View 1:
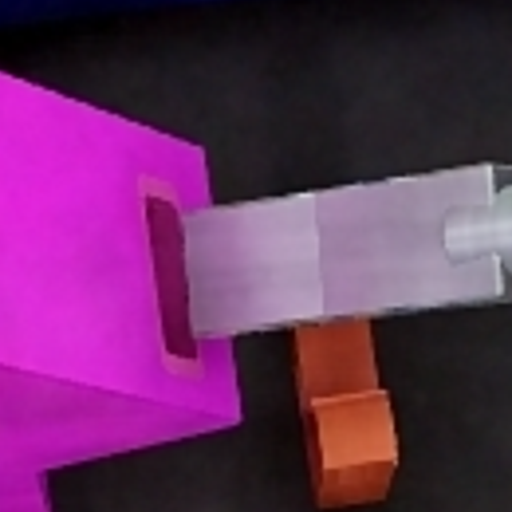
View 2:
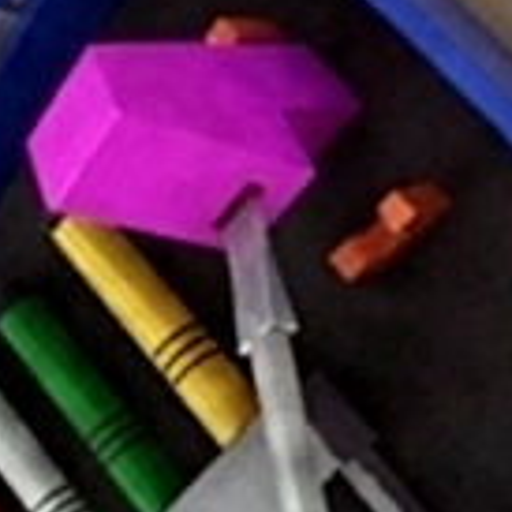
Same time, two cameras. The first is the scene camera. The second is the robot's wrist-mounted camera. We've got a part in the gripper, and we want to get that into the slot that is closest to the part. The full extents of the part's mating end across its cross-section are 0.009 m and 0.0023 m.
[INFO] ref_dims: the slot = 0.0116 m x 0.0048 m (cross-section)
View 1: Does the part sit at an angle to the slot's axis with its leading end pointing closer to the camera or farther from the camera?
Farther

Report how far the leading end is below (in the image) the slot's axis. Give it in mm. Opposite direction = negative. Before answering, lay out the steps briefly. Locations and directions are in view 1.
Leading end at [190, 275], slot at [170, 277]
Gap along the axis ≈ 1.6 mm
Pushed straight in, it lands at [169, 280]
Its miss has a component of 2.8 px down in the image
Scale that way ≈ 14.29 px/mm
Offset = 2.8 / 14.29 = 0.2 mm
So: 0.2

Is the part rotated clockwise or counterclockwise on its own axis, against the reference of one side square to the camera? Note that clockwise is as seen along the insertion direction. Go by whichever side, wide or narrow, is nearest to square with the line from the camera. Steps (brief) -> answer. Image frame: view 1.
Across its leading end, its midline runs from [184, 211] to [195, 339]
Square to the camera, that would run from [180, 211] to [199, 339]
So it's rolled about 6° clockwise
So: Clockwise

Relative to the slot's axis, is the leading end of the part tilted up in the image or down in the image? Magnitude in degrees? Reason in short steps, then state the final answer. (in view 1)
Leading end at [190, 275]
20 mm back along its center line: [436, 241]
If it were straight, that would be at [448, 210]
The difference has a component of 27.3 px down in the image
At about 14.77 px/mm, that's 27.3 / 14.77 = 1.8 mm
Its back end leans asin(1.8 / 20) = 5° that way, so its leading end points up in the image
So: Up, 5°

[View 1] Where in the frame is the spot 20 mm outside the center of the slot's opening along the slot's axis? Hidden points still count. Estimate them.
[427, 212]

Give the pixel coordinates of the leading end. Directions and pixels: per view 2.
[240, 215]

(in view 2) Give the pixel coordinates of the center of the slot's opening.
[239, 207]

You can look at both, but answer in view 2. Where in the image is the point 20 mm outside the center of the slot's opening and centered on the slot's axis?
[281, 295]

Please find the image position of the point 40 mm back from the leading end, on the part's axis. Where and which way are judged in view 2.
[285, 421]

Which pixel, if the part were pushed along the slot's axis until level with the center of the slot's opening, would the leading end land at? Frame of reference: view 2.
[237, 208]
